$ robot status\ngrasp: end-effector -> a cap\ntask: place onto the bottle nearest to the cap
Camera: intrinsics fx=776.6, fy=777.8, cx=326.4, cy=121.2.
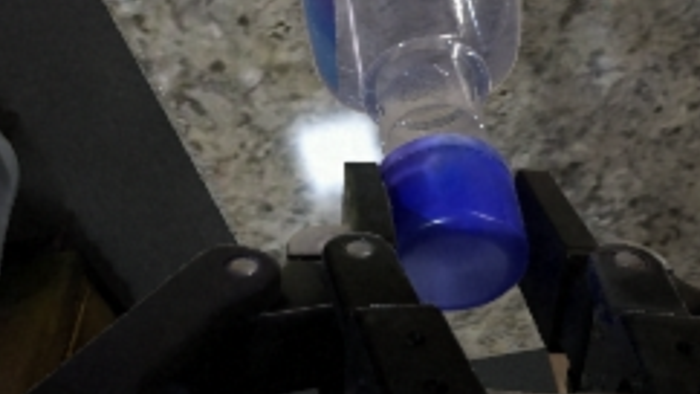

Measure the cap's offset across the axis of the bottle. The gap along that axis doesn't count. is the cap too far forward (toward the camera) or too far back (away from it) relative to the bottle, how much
too far forward, 2 mm

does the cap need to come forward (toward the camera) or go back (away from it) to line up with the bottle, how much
back, 2 mm
